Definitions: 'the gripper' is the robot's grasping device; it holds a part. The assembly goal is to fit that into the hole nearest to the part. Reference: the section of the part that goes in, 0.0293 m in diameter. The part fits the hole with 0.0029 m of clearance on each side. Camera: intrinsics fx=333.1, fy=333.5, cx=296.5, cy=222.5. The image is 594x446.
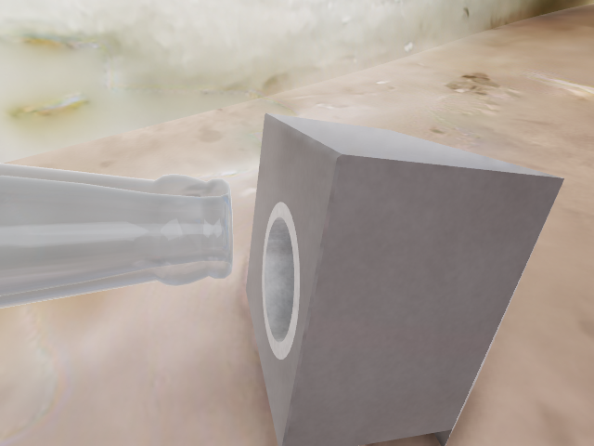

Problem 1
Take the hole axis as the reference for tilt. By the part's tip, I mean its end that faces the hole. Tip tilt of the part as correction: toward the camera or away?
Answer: As correction, the tip should be tilted 3° away from the camera.
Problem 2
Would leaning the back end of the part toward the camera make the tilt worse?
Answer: No
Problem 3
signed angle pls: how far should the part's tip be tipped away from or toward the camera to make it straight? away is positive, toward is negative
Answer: +3°
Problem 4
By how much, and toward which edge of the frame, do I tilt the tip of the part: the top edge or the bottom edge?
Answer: 3° toward the bottom edge
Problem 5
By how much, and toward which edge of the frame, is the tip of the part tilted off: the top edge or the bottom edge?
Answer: 3° toward the top edge
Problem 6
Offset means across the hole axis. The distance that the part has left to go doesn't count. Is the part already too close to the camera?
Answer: Yes
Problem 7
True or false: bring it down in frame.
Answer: True
